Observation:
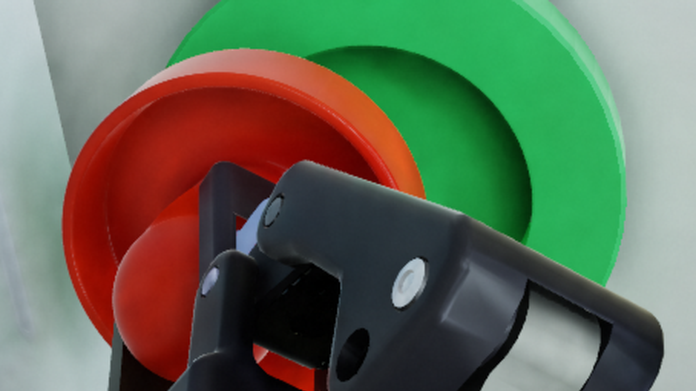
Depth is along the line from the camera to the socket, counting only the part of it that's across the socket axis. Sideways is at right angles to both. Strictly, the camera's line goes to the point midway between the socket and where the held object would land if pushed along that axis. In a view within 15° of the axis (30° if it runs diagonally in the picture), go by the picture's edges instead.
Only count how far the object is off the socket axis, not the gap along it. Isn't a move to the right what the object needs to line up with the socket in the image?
Yes
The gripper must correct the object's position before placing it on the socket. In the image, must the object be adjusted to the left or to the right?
To the right
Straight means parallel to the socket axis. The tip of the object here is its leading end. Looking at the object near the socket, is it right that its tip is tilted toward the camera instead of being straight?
No
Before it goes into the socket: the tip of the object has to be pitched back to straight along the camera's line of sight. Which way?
Toward the lens
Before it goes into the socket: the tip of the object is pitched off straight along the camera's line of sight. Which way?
Away from the lens
